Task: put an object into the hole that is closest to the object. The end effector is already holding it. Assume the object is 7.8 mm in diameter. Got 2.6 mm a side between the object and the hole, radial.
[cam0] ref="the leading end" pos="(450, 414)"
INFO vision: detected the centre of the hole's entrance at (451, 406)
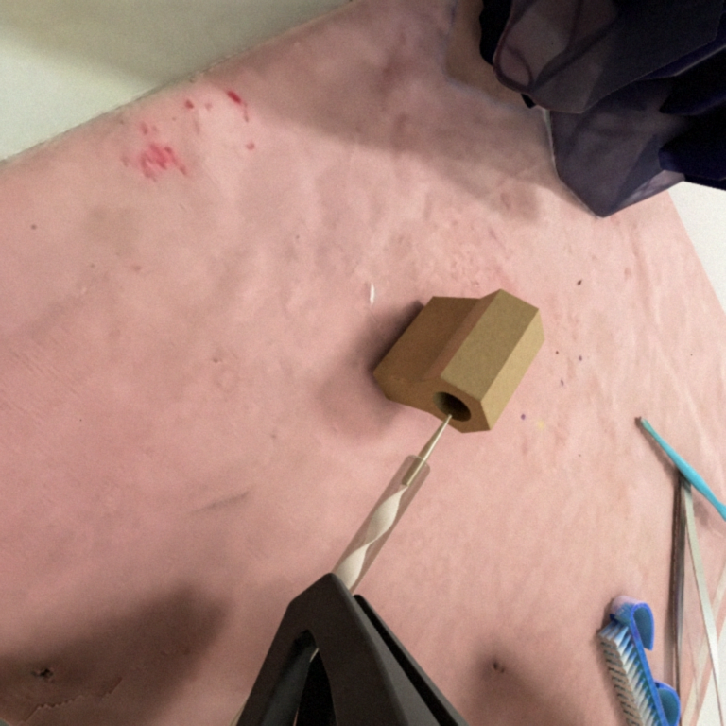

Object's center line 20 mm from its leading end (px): (413, 471)
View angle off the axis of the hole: 61.6 degrees
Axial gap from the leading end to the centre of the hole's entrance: 4.9 mm
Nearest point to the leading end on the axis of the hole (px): (443, 419)
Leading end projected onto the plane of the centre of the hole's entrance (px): (458, 402)
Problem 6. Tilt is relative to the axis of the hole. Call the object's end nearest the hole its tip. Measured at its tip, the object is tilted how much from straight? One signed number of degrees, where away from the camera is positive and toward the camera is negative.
-5.8°
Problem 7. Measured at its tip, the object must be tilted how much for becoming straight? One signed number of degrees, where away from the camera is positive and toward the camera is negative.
+5.8°
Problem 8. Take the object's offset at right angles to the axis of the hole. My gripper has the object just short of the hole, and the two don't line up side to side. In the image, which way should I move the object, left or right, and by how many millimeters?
Left, 1.0 mm
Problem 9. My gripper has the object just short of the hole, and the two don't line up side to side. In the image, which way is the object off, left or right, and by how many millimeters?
Right, 1.0 mm
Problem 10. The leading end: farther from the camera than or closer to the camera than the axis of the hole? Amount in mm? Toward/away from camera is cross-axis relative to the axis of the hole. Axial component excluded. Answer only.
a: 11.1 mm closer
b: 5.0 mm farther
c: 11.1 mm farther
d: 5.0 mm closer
d
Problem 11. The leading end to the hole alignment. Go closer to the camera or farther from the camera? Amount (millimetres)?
5.0 mm farther
